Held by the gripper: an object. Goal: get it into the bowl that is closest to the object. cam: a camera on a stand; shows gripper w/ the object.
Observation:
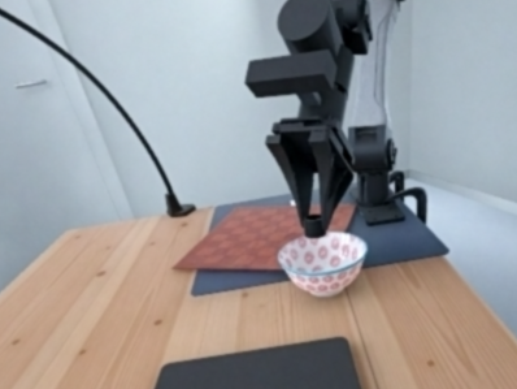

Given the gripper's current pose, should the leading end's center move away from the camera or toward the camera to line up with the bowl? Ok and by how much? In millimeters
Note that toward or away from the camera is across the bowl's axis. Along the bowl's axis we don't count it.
Unclear from this view: somewhere between 18 mm toward and 1 mm toward. I'd look again from closer, or from another side.

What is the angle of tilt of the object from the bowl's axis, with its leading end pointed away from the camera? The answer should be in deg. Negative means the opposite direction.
-5.9

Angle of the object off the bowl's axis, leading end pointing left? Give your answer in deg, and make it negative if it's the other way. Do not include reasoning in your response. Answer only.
3.6
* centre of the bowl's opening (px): [322, 250]
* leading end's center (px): [315, 235]
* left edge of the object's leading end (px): [304, 236]
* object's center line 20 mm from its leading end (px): [314, 220]
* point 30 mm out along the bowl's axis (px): [319, 230]
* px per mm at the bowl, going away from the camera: 0.3
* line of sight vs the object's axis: 71.4 degrees
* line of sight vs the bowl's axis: 63.1 degrees
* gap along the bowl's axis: 22 mm
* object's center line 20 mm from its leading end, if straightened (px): [313, 221]
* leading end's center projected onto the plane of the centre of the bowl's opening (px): [317, 250]
